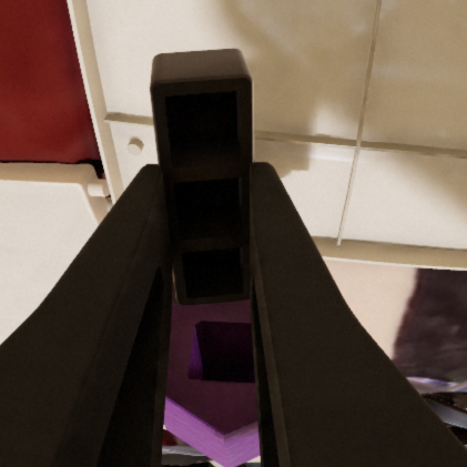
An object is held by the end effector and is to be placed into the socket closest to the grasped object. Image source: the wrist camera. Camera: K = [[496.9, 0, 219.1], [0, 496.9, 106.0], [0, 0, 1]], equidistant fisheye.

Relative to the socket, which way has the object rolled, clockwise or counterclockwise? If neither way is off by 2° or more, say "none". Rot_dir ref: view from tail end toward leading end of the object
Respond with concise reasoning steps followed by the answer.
Across its leading end, its midline runs from [176, 284] to [250, 278]
Matched to the socket, that would run from [176, 279] to [250, 283]
So it's rolled about 11° counterclockwise
Final answer: counterclockwise

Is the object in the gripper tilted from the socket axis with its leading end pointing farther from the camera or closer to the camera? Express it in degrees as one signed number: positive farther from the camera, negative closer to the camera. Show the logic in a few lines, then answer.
If it were straight, the object would be seen about 36° from end-on
It's seen about 44° from end-on
Its tail end leans 44 - 36 = 8° farther from the camera, so its leading end points closer to the camera
Final answer: -8

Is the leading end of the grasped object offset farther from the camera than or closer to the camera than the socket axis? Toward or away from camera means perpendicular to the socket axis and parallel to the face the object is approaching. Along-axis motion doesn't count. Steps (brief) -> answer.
Leading end at [213, 281], socket at [231, 351]
Gap along the axis ≈ 25.7 mm
Pushed straight in, it lands at [219, 344]
Its miss has a component of 7.3 px farther from the camera
Scale that way ≈ 3.75 px/mm
Offset = 7.3 / 3.75 = 1.9 mm
Final answer: farther

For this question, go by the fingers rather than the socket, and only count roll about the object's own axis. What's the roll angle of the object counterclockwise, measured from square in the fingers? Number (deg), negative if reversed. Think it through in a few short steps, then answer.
Across its leading end, its midline runs from [176, 284] to [250, 278]
Square in the fingers, that would run from [176, 281] to [250, 281]
So it's rolled about 7° counterclockwise
Final answer: +7

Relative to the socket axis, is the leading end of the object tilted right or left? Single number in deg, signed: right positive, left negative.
-1

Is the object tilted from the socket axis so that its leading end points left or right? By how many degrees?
1° left

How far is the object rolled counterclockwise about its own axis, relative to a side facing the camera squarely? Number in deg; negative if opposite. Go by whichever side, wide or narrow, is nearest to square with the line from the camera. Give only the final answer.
+2

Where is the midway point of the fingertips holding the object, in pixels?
[209, 189]

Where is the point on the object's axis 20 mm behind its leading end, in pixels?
[207, 198]

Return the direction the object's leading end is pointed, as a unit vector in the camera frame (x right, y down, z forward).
[0.04, 0.90, 0.44]

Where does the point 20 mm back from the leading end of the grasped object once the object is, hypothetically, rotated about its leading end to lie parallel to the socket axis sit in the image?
[205, 210]

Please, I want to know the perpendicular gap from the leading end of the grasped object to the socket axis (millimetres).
3.1
